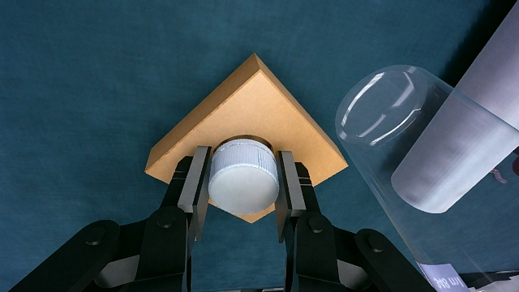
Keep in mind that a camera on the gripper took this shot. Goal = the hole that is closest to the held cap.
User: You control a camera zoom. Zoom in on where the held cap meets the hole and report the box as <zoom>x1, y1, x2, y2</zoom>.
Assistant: <zoom>170, 100, 290, 220</zoom>
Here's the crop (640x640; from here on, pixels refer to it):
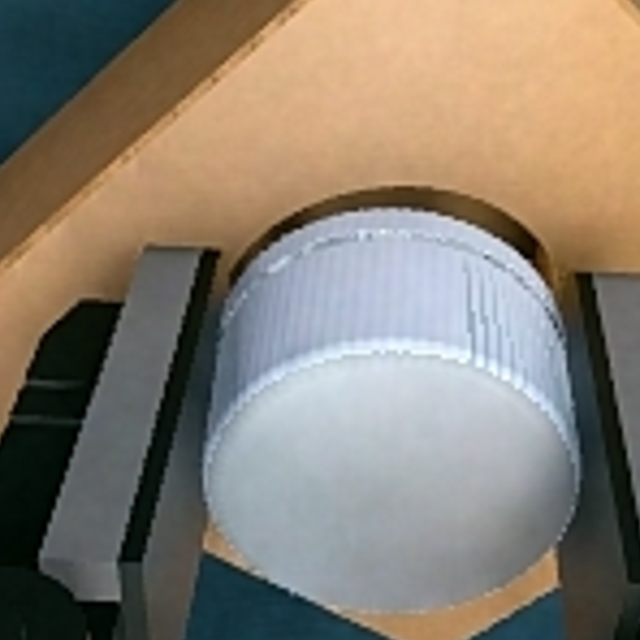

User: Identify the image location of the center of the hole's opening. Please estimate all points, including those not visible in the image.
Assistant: (391, 320)

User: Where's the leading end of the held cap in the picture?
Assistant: (392, 351)

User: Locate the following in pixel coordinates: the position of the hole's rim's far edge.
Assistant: (406, 430)

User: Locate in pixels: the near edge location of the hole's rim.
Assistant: (373, 188)

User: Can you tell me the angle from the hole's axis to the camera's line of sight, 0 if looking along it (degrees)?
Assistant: 45°

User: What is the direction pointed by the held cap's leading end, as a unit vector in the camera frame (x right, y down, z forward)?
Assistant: [-0.03, -0.56, 0.83]

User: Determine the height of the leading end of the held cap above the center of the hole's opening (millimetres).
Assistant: 6.3 mm

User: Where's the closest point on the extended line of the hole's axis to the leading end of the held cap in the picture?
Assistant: (397, 367)

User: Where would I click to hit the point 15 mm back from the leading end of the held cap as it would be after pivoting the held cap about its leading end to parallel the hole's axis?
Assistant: (409, 479)

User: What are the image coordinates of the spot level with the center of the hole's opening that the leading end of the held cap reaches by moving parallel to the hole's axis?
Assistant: (386, 304)

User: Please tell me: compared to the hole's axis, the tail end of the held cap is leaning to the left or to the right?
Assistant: left

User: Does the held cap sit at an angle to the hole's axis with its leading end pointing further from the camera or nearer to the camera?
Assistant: further

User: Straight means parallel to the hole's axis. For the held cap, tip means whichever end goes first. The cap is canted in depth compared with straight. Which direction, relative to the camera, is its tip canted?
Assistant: Away from the camera

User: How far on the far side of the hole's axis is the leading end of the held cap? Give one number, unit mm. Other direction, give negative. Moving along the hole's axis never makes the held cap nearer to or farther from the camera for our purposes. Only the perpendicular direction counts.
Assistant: -2.3

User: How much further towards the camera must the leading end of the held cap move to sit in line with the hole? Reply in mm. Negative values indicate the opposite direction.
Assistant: -2.3
